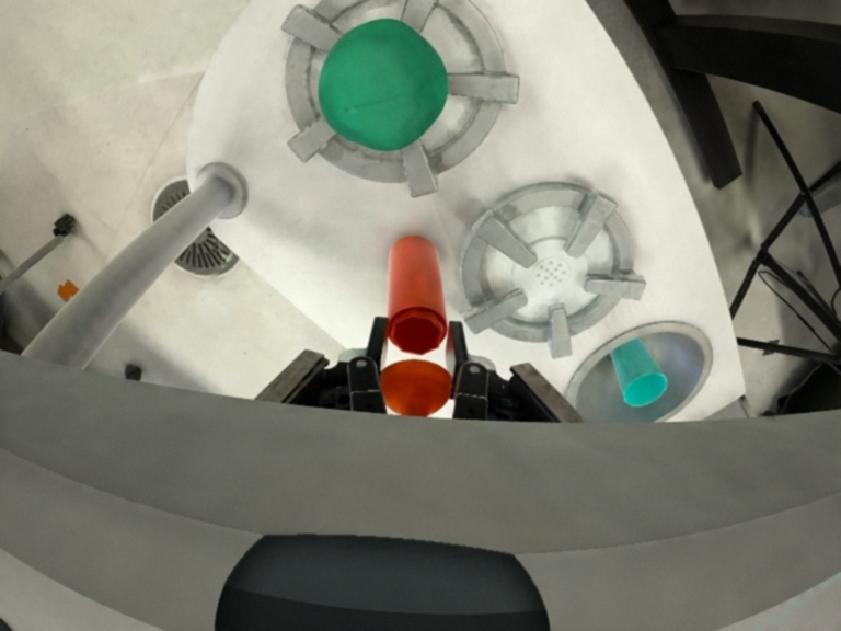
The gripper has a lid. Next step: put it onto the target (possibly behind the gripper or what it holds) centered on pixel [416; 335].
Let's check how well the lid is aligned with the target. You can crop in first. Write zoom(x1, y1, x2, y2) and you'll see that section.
zoom(300, 260, 520, 480)
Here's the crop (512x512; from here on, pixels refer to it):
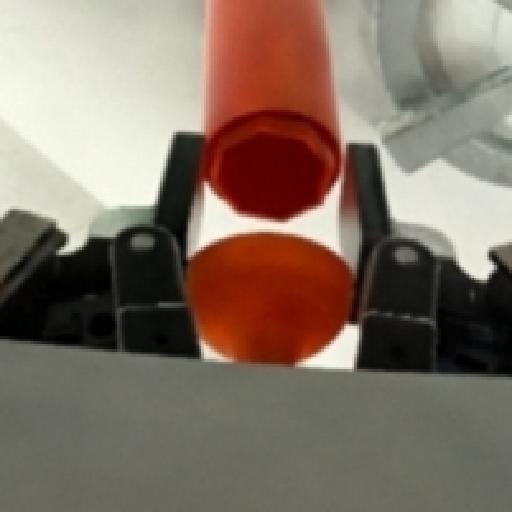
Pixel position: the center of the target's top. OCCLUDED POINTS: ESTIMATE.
(271, 176)
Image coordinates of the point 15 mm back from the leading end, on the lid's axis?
(264, 350)
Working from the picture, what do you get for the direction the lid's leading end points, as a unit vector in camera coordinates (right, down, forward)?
[0.03, -0.66, 0.75]
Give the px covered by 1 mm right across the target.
4.3
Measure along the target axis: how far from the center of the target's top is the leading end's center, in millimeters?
41.9 mm
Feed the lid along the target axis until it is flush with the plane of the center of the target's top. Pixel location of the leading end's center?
(275, 156)
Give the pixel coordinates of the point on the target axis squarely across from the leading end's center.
(262, 309)
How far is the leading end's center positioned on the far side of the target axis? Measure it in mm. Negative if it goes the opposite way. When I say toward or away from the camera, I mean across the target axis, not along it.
-6.2
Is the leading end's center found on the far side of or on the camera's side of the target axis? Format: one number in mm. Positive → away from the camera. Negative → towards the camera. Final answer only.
-6.2
